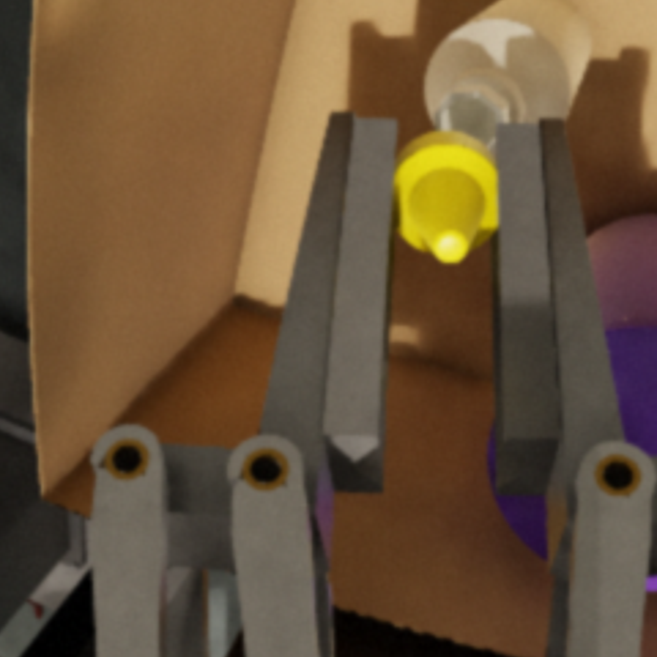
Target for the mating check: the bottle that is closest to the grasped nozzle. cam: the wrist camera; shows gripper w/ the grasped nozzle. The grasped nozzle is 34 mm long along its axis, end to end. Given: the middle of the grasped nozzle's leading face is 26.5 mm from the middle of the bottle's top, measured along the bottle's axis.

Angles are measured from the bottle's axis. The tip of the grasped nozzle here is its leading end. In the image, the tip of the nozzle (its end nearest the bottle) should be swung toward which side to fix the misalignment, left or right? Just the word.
right
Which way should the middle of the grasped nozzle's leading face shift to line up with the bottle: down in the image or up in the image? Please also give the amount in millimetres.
4 mm up
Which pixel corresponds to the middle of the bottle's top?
[469, 126]
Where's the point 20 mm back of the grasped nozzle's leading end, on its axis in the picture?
[448, 218]
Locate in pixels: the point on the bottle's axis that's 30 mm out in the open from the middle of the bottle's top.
[437, 166]
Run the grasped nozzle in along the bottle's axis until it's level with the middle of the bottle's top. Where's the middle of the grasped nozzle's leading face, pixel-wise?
[471, 146]
